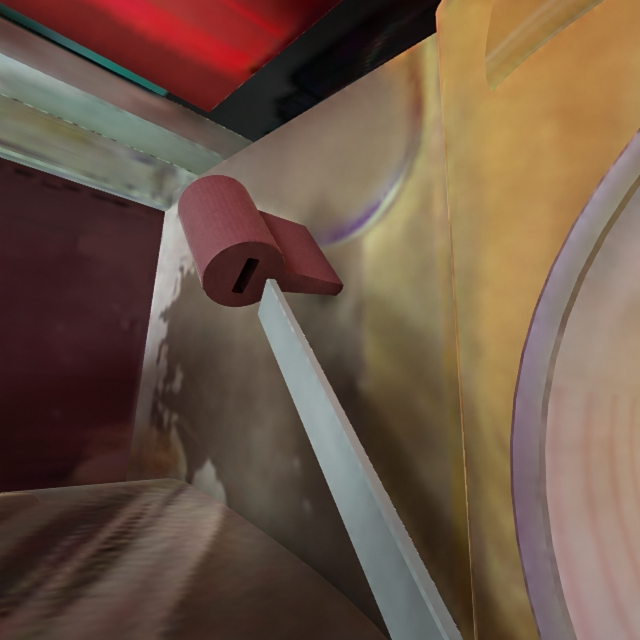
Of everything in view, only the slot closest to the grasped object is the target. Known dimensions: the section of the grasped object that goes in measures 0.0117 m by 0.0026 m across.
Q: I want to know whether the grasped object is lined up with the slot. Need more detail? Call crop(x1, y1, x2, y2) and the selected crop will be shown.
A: crop(170, 230, 370, 430)
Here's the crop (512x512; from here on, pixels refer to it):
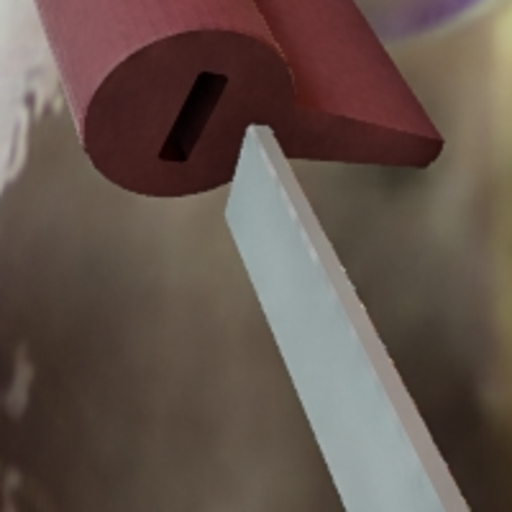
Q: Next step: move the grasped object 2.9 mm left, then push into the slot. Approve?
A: Not yet. Tilt the grasped object's tail end 11 degrees away from the camera, pivoting on its leading end. Roll it 9 degrees clockwise, as seen from its tail end. Then make that move, and push it straight in.
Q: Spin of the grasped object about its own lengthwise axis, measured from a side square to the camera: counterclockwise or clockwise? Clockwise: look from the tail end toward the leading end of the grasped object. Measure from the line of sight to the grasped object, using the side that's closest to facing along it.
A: Clockwise
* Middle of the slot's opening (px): (192, 118)
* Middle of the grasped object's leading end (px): (246, 171)
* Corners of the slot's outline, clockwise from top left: (199, 70), (230, 76), (186, 163), (156, 159)
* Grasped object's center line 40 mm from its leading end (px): (371, 441)
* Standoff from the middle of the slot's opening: 10.6 mm
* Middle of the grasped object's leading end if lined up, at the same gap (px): (221, 182)
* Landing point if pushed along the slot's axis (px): (216, 107)
